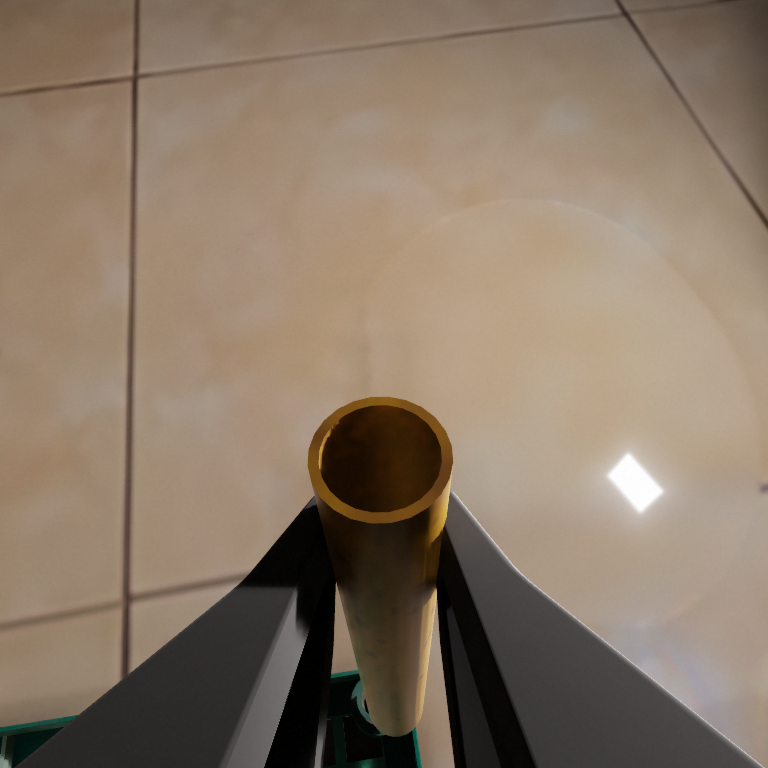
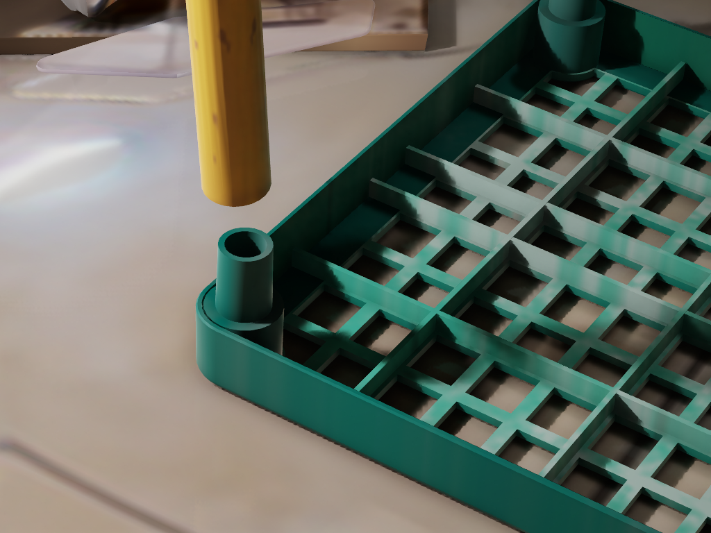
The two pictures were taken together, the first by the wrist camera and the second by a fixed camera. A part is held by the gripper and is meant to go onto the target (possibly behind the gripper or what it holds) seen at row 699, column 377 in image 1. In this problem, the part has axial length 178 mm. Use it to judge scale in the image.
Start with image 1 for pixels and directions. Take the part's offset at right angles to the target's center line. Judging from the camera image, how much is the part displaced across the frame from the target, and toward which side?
7 mm toward the right

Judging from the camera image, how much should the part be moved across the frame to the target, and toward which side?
7 mm toward the left

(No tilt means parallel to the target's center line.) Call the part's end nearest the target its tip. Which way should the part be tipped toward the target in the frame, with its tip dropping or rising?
rising

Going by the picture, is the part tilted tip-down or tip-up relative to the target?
tip-down

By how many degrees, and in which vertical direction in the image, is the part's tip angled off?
7° down

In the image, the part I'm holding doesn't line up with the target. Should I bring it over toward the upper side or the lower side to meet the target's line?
upper

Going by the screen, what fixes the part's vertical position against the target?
Bring it higher

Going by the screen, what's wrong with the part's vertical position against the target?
It's low
